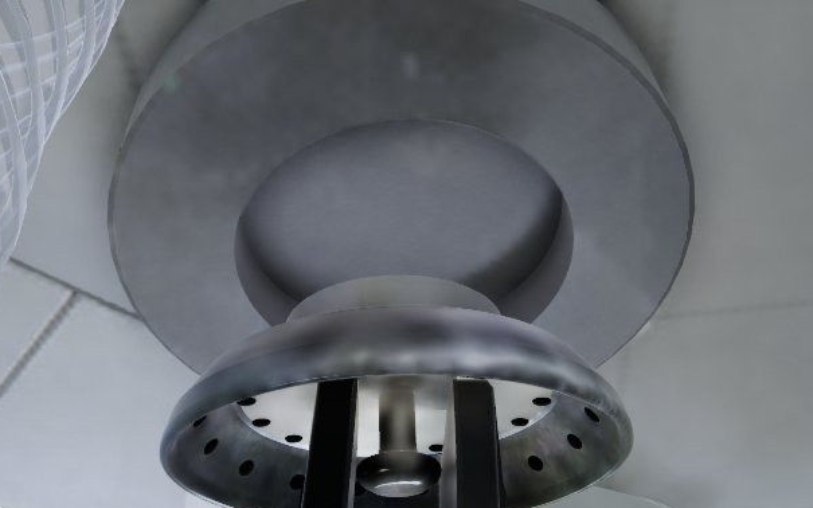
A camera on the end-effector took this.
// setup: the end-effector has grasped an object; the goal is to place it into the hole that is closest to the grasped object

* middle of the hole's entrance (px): (405, 260)
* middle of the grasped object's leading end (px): (394, 328)
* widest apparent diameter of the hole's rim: 340 px
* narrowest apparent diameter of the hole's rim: 250 px
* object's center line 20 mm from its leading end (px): (397, 431)
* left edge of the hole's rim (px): (236, 270)
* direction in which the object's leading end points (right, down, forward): [-0.04, -0.85, 0.52]
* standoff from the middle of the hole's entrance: 27.5 mm
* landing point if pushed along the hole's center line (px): (389, 232)
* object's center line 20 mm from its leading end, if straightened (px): (398, 415)
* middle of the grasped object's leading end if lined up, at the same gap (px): (411, 357)

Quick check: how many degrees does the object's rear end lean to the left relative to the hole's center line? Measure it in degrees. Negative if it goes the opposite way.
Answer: 1

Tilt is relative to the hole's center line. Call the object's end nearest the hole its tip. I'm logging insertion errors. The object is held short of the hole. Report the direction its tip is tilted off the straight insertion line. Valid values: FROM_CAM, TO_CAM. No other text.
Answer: TO_CAM

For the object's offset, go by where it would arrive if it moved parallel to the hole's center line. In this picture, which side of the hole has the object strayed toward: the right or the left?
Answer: It has strayed toward the left.

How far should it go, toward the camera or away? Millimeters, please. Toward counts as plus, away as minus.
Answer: -8.4 mm

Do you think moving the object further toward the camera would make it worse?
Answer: Yes
